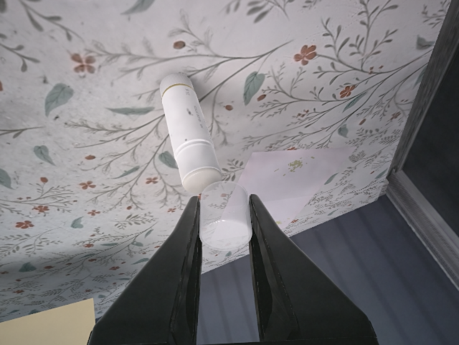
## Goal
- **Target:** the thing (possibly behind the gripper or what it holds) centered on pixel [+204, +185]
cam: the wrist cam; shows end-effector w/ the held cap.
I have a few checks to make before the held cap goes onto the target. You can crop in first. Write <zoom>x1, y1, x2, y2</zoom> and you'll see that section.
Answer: <zoom>160, 130, 280, 250</zoom>
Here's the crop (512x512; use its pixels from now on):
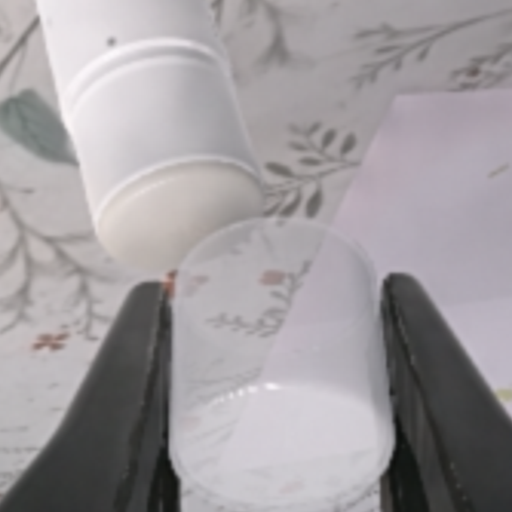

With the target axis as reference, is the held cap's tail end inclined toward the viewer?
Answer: Yes

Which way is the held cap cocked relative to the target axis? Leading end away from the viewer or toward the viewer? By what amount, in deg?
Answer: 16° away

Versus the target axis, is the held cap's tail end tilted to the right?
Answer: No

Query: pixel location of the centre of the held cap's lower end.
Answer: [275, 289]

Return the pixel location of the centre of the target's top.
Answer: [188, 235]

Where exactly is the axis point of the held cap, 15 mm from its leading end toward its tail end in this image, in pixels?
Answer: [279, 382]

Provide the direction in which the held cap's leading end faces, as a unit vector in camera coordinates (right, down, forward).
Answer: [-0.04, -0.65, 0.76]

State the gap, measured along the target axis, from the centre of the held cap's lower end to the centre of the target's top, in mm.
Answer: 11.1

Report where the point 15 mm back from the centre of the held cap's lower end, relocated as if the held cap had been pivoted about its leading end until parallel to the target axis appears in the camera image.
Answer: [310, 394]

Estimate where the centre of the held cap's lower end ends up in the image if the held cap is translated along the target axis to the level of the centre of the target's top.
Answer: [252, 220]
